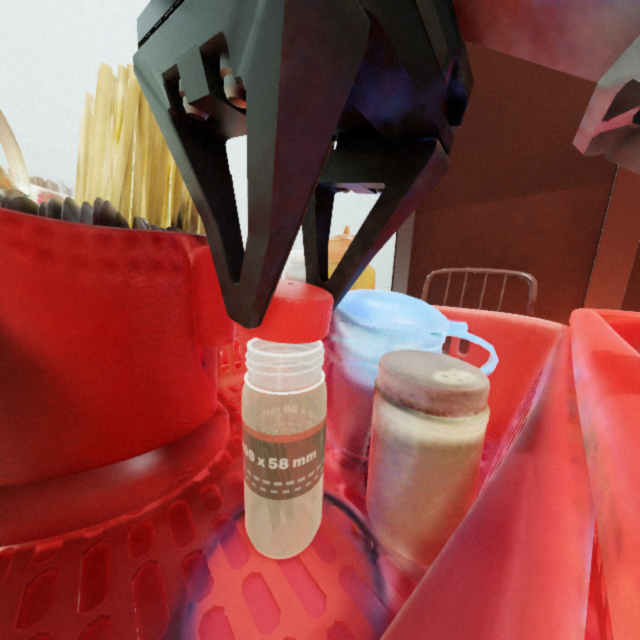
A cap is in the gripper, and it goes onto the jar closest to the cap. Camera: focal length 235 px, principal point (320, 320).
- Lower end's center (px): (282, 323)
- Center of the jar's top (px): (285, 341)
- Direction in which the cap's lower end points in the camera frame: [-0.18, 0.93, 0.31]
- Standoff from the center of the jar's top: 8.4 mm
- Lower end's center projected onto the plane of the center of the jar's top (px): (282, 340)
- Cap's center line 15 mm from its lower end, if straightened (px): (282, 290)
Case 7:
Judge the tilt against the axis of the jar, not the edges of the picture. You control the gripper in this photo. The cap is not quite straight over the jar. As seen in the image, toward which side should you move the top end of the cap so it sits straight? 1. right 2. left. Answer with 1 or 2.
2
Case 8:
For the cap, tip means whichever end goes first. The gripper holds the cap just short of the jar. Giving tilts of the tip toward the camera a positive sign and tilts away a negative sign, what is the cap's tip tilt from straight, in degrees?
-9°
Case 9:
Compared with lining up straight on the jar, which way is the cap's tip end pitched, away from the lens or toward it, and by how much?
Away from the lens, 9°
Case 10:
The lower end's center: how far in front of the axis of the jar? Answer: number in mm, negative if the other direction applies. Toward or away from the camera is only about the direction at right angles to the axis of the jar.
-1.8
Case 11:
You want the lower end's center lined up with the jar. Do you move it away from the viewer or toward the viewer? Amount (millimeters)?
Toward, 1.8 mm
